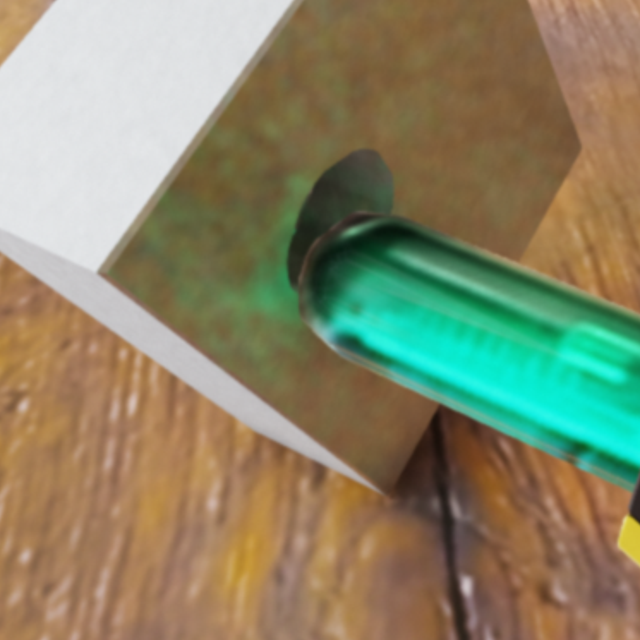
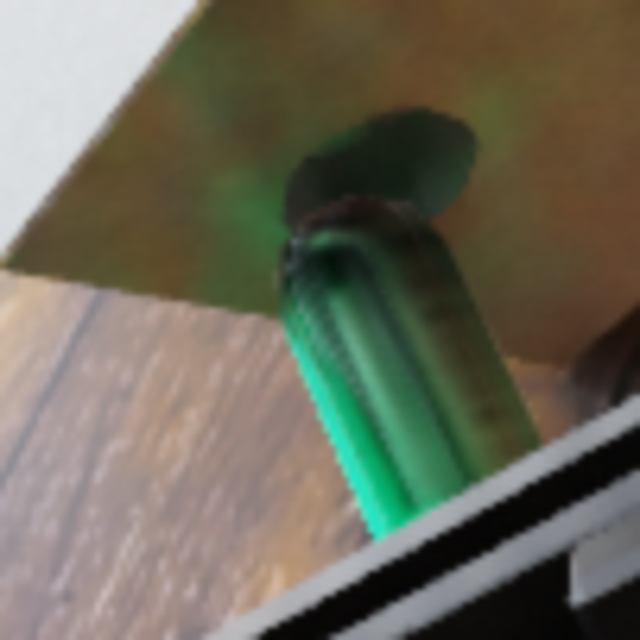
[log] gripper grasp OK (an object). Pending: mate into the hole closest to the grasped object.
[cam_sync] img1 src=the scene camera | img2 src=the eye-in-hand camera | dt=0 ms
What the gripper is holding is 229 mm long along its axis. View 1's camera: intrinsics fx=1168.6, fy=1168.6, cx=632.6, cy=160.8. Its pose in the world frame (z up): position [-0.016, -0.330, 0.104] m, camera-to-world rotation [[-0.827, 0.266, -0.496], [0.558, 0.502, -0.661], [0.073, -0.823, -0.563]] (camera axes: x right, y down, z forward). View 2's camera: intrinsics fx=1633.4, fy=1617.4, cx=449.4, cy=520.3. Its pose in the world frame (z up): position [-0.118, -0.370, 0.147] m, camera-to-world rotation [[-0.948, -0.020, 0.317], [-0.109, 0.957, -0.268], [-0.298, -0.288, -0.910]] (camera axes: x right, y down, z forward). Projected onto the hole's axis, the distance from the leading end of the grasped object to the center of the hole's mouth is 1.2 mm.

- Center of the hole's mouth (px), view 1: (343, 227)
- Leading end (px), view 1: (321, 263)
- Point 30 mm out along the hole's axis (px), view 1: (545, 310)
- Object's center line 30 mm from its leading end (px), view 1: (528, 355)
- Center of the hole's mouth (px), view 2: (380, 182)
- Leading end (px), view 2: (337, 225)
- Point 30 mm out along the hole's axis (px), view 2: (492, 425)
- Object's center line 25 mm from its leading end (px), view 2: (430, 426)
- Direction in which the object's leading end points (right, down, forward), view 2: [-0.38, -0.85, 0.36]
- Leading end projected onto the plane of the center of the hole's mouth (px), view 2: (333, 215)
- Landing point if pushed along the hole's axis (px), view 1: (313, 259)
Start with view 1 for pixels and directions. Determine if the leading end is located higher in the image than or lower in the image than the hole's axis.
Lower
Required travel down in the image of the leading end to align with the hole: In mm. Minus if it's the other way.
-5
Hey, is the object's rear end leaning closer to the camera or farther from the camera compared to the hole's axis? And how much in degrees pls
Farther, 2 degrees
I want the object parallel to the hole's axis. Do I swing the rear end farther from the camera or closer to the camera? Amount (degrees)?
Closer, 2 degrees
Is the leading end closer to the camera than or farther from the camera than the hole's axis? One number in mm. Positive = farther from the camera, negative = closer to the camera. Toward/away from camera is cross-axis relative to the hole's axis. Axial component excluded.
-3
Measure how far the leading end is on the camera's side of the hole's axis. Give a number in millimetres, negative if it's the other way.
3
